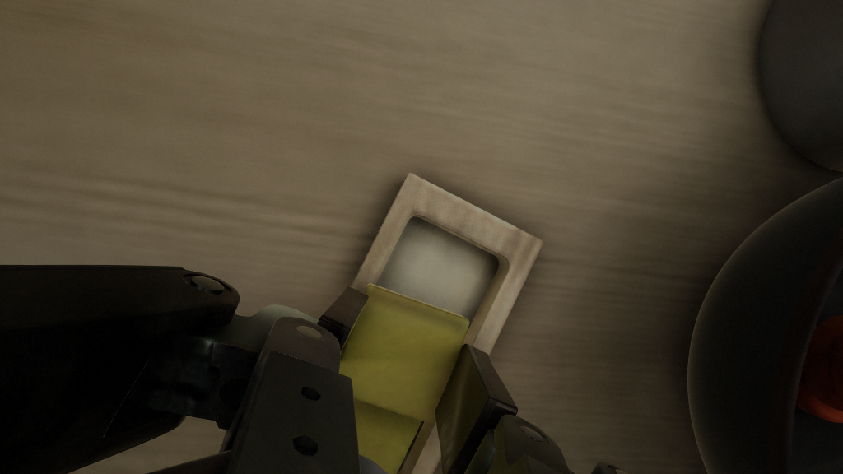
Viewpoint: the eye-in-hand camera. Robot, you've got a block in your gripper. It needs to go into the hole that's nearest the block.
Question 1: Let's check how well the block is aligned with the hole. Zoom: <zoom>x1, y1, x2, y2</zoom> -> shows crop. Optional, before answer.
<zoom>220, 104, 590, 474</zoom>
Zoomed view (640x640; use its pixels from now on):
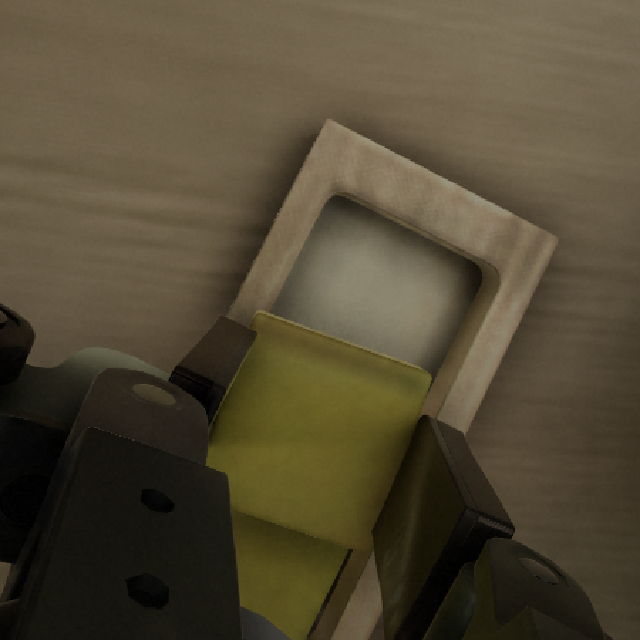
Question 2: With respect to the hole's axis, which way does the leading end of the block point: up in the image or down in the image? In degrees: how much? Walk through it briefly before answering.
Leading end at (310, 421)
10 mm back along its center line: (313, 433)
If it were straight, that would be at (314, 437)
The difference has a component of 4.7 px up in the image
At about 5.89 px/mm, that's 4.7 / 5.89 = 0.8 mm
Its rear end leans asin(0.8 / 10) = 5° that way, so its leading end points down in the image
Final answer: 5 degrees down
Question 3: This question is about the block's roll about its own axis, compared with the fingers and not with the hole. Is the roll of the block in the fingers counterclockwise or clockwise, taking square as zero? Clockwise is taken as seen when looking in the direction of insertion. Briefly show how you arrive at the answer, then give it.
Across its leading end, its midline runs from (225, 392) to (393, 449)
Square in the fingers, that would run from (229, 383) to (389, 458)
So it's rolled about 6° counterclockwise
Final answer: counterclockwise
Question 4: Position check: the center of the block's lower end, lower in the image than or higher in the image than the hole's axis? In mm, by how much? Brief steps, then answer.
Leading end at (310, 421), hole at (378, 317)
Gap along the axis ≈ 9.9 mm
Pushed straight in, it lands at (306, 406)
Its miss has a component of 87.2 px down in the image
Scale that way ≈ 5.04 px/mm
Offset = 87.2 / 5.04 = 17.3 mm
Final answer: 17.3 mm lower
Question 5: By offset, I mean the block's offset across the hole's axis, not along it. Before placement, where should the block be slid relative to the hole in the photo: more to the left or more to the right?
It should be slid more to the right.
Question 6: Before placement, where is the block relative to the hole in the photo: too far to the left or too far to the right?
It's too far to the left.
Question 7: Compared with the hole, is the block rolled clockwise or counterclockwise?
counterclockwise
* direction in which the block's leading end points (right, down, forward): [-0.11, 0.06, 0.99]
